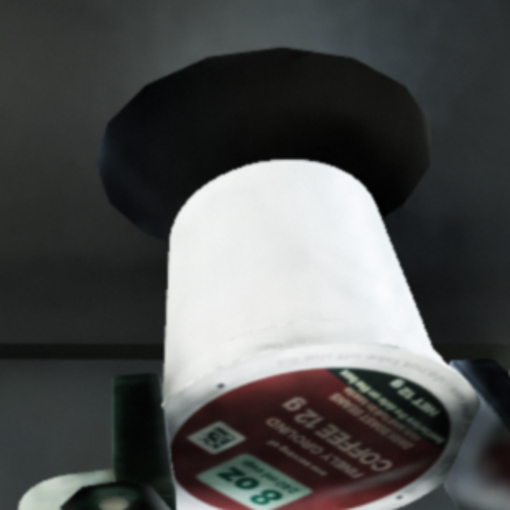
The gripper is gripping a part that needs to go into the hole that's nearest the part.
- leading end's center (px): (272, 227)
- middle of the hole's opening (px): (262, 163)
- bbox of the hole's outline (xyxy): [98, 48, 431, 254]
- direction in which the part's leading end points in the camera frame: [-0.04, -0.73, 0.68]
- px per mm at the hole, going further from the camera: 3.6
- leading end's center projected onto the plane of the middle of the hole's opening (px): (270, 207)
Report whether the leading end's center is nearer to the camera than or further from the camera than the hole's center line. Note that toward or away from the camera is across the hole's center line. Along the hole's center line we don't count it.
further
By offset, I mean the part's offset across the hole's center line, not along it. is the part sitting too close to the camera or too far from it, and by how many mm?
too far from the camera, 12.8 mm
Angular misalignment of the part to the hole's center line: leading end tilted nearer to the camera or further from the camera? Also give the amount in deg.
further, 8.4°
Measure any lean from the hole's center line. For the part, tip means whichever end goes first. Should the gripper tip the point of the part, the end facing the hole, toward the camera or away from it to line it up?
Toward the camera
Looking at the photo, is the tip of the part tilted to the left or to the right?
To the left.
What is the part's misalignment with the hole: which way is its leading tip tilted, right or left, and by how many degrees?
Left, 3.1 degrees
